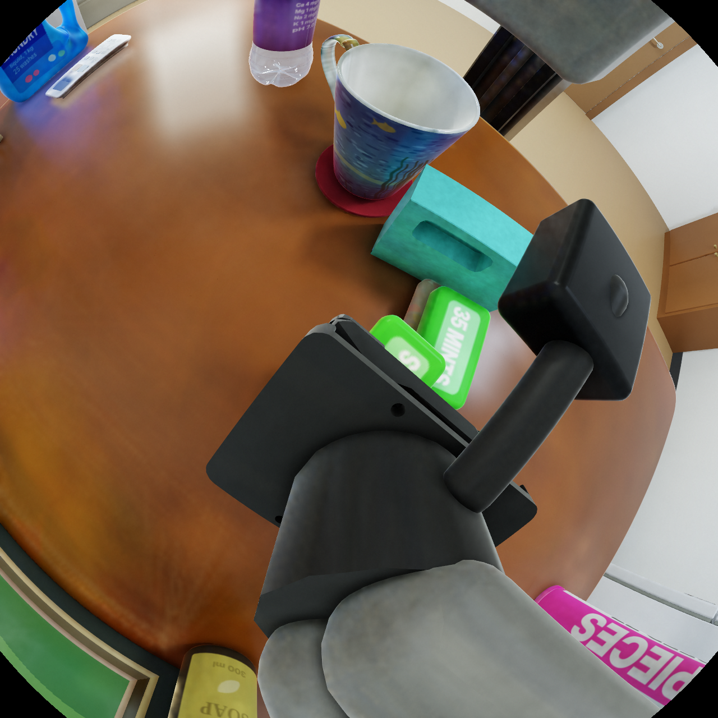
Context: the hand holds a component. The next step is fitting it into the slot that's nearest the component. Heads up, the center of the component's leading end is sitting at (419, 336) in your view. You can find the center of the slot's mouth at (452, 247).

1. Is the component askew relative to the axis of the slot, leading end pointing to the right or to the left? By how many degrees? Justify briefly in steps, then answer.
Leading end at (419, 336)
10 mm back along its center line: (408, 349)
If it were straight, that would be at (413, 351)
The difference has a component of 5.2 px to the left
At about 1.67 px/mm, that's 5.2 / 1.67 = 3.1 mm
Its back end leans asin(3.1 / 10) = 18° that way, so its leading end points to the right
=> right, 18°
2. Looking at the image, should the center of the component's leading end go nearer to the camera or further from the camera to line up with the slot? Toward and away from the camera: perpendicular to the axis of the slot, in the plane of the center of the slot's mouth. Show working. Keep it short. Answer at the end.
Leading end at (419, 336), slot at (452, 247)
Gap along the axis ≈ 60.7 mm
Pushed straight in, it lands at (448, 255)
Its miss has a component of 8.9 px further from the camera
Scale that way ≈ 0.81 px/mm
Offset = 8.9 / 0.81 = 11.0 mm
=> nearer
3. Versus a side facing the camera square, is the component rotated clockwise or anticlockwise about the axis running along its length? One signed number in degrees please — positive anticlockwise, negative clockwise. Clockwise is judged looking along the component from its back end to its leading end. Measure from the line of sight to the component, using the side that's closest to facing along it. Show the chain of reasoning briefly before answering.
Across its leading end, its midline runs from (392, 313) to (444, 359)
Square to the camera, that would run from (391, 314) to (446, 359)
So it's rolled about 13° clockwise
=> -13
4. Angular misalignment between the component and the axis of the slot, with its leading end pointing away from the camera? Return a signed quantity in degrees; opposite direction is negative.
-7
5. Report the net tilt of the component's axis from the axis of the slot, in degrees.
19°
